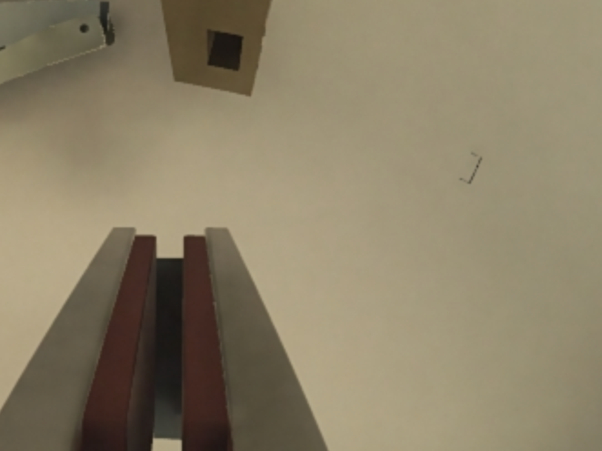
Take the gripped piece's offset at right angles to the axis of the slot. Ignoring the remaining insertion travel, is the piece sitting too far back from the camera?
Yes.

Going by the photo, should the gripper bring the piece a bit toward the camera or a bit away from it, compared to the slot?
A bit toward the camera, 4.7 mm.

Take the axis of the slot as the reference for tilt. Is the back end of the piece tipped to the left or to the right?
right
